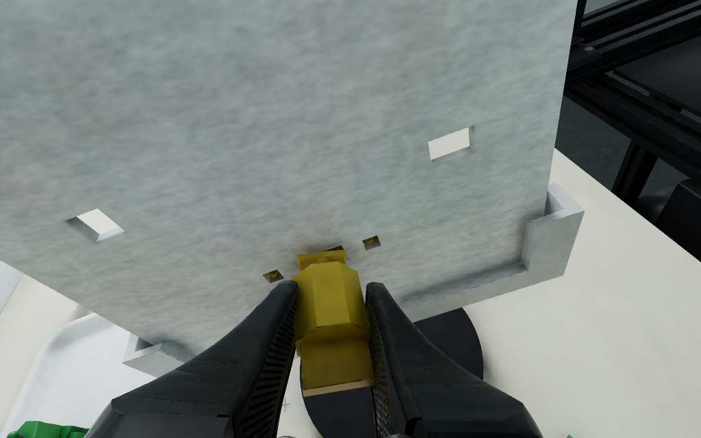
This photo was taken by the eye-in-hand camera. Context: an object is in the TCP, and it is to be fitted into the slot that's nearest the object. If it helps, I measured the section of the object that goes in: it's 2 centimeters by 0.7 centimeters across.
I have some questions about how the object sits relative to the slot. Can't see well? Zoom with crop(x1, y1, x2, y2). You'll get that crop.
crop(200, 198, 440, 438)
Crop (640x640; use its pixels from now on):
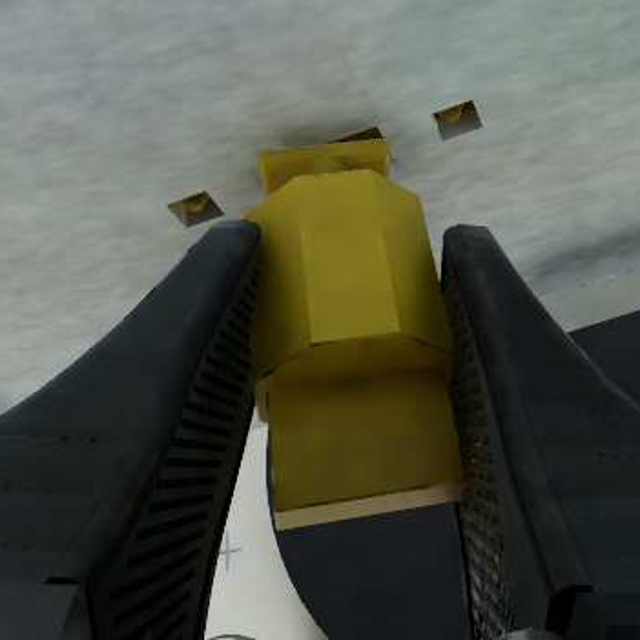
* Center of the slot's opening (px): [324, 166]
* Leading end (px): [323, 154]
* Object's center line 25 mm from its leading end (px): [342, 294]
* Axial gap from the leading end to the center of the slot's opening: 2.9 mm
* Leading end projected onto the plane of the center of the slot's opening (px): [321, 141]
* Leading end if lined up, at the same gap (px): [326, 179]

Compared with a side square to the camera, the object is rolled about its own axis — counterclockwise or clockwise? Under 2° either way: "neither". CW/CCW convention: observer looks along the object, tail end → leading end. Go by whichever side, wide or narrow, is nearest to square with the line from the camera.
Clockwise

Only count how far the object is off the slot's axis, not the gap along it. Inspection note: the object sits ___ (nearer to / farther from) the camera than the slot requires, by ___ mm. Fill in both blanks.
Nearer to, 6.2 mm

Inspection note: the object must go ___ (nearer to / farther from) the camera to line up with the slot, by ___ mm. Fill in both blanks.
Farther from, 6.2 mm

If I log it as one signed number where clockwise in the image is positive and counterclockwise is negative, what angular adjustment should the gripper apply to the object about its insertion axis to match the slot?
-20°
